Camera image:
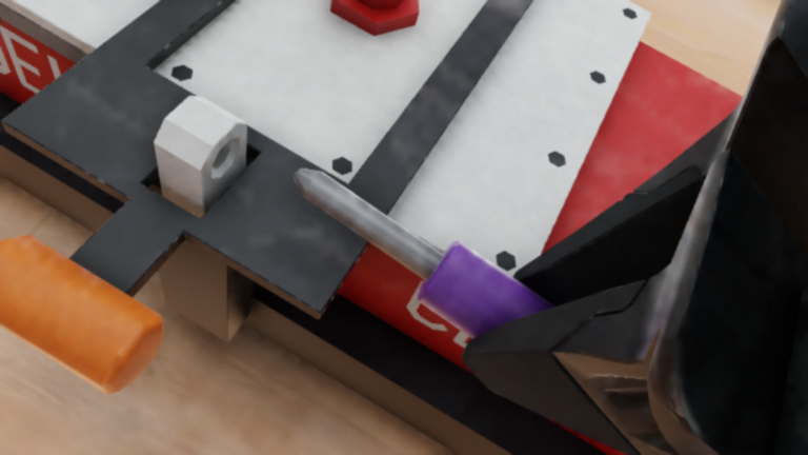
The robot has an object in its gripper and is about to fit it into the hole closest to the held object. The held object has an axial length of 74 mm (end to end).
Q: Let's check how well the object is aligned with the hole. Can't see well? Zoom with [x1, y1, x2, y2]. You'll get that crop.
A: [160, 20, 420, 280]
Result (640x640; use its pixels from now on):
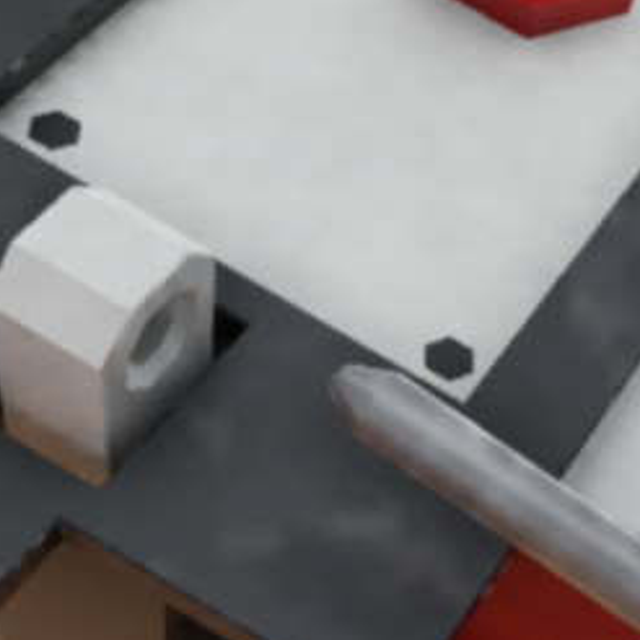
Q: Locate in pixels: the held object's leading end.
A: (336, 376)
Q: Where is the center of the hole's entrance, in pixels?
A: (161, 338)
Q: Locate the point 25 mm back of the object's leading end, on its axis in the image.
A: (585, 547)
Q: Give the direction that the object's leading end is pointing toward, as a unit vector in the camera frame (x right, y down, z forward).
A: [-0.83, -0.56, 0.00]
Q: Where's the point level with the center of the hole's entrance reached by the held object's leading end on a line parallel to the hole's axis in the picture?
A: (166, 276)
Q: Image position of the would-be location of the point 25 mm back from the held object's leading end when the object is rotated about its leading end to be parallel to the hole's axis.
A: (596, 529)
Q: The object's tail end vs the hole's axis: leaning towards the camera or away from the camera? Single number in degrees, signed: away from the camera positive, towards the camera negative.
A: 4
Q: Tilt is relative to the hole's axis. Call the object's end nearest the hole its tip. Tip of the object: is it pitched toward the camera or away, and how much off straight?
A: Toward, 4°
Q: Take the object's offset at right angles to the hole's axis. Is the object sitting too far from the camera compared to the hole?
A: No
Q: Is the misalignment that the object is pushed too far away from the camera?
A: No
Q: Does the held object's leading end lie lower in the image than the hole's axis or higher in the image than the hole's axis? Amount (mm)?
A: higher, 5 mm
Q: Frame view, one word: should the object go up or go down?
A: down
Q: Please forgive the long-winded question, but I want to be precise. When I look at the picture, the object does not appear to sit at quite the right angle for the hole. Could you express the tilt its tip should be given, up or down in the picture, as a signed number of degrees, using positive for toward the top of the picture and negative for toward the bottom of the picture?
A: -4°
